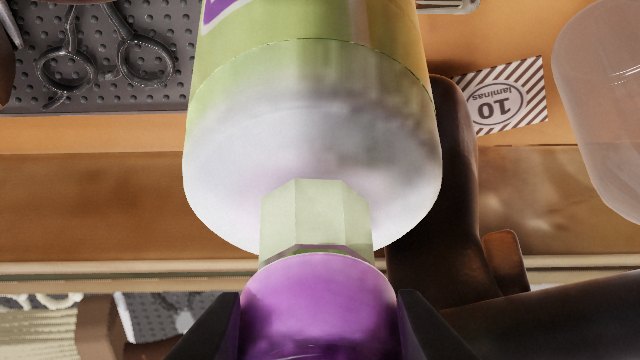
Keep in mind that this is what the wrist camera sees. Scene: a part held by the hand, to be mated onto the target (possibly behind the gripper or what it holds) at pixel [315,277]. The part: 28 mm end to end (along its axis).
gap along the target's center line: 6 mm
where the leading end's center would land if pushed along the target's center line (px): [316, 272]
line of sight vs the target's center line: 57.5 deg
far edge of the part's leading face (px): [318, 346]
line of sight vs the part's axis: 52.2 deg
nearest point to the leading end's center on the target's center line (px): [316, 306]

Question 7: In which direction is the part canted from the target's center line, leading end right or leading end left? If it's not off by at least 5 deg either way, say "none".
none
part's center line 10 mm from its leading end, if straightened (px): [319, 353]

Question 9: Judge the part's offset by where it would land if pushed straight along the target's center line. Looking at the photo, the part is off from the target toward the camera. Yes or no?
Yes

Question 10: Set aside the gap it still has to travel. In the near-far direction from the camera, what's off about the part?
It's too near the camera.

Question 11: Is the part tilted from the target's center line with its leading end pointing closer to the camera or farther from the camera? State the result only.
farther

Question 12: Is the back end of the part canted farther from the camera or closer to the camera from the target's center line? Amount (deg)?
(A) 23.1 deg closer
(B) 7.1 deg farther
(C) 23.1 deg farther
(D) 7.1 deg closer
D
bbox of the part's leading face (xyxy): [239, 249, 395, 346]
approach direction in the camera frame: [-0.03, -0.76, 0.65]
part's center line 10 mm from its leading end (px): [319, 349]
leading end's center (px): [317, 301]
